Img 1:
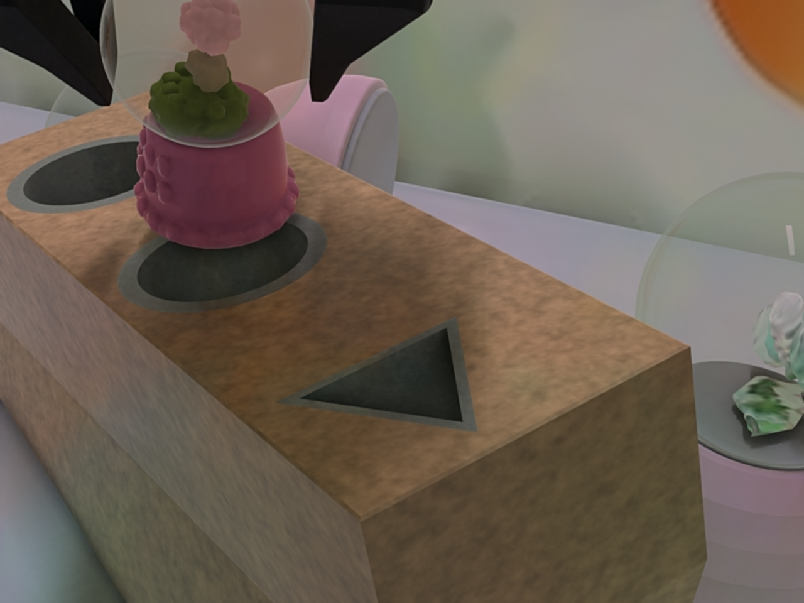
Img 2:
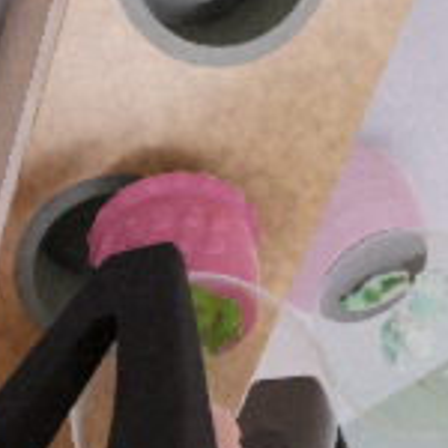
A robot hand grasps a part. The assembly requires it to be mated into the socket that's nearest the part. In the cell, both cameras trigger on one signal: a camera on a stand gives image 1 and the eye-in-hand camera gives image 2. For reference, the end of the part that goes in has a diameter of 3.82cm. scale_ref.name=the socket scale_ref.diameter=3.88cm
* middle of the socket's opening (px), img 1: [222, 258]
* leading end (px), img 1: [217, 199]
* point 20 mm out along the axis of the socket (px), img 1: [202, 177]
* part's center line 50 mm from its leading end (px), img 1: [206, 11]
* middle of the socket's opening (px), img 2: [117, 269]
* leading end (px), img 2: [173, 235]
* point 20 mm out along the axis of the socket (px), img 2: [128, 315]
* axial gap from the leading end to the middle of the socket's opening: 7 mm
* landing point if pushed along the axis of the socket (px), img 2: [167, 222]
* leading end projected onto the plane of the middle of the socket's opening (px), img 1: [224, 227]
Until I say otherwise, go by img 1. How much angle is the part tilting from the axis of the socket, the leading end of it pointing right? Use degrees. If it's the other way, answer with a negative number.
-8
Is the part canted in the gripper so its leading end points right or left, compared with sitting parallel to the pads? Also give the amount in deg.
right, 1°
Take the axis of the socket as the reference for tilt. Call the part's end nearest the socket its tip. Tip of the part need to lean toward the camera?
Yes
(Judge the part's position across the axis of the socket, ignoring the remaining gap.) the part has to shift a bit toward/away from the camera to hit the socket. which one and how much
toward, 16 mm
